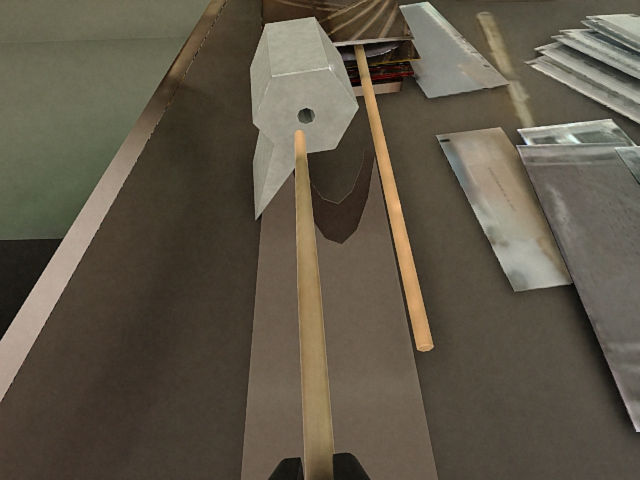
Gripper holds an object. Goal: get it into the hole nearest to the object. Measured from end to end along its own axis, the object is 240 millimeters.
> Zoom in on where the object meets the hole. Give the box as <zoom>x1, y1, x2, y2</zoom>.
<zoom>210, 30, 360, 180</zoom>
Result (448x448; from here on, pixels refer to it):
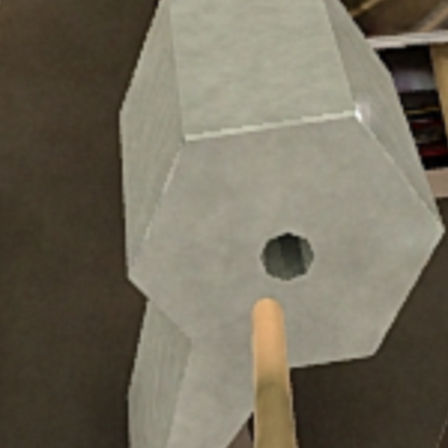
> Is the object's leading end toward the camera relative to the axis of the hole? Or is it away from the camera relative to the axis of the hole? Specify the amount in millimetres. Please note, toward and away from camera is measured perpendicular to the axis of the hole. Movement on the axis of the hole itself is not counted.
Toward, 5.1 mm
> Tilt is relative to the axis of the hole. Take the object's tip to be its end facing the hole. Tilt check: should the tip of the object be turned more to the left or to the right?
left
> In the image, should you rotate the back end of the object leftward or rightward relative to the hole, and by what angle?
Rightward, 3.5°
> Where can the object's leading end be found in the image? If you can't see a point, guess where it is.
(266, 305)
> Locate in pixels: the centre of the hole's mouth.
(287, 257)
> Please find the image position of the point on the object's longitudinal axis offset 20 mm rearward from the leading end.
(274, 428)
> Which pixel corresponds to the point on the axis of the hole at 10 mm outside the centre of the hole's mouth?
(297, 306)
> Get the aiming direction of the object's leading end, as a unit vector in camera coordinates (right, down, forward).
[-0.07, -0.75, 0.66]
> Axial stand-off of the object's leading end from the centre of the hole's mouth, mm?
16.0 mm
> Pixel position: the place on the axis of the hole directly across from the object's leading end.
(303, 339)
